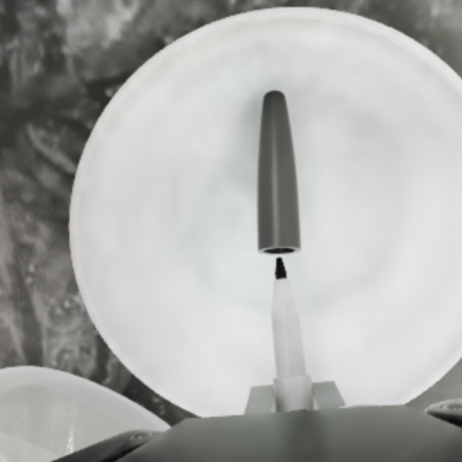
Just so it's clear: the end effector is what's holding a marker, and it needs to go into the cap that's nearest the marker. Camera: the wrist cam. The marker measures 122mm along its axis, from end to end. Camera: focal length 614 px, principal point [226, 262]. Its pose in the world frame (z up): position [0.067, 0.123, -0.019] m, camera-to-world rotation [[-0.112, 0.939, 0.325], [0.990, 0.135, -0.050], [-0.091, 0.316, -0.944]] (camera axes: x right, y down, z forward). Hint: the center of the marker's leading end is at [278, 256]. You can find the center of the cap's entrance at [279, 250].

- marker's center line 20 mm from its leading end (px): [286, 324]
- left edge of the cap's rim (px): [263, 251]
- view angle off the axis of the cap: 79.8°
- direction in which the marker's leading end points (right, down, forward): [-0.09, -0.98, 0.18]
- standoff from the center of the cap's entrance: 1.7 mm
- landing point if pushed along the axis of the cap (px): [278, 250]
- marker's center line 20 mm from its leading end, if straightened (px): [281, 324]
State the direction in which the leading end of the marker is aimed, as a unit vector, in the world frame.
[-0.85, -0.23, -0.48]
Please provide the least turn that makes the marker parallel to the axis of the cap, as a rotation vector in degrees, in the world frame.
[2, 1, -4]
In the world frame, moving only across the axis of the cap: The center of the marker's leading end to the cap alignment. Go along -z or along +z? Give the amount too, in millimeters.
Hard to tell from this view: somewhere between 2.0 mm -z and 9.0 mm +z. I'd look again from closer, or from another side.
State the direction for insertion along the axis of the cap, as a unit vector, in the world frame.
[-0.87, -0.16, -0.46]
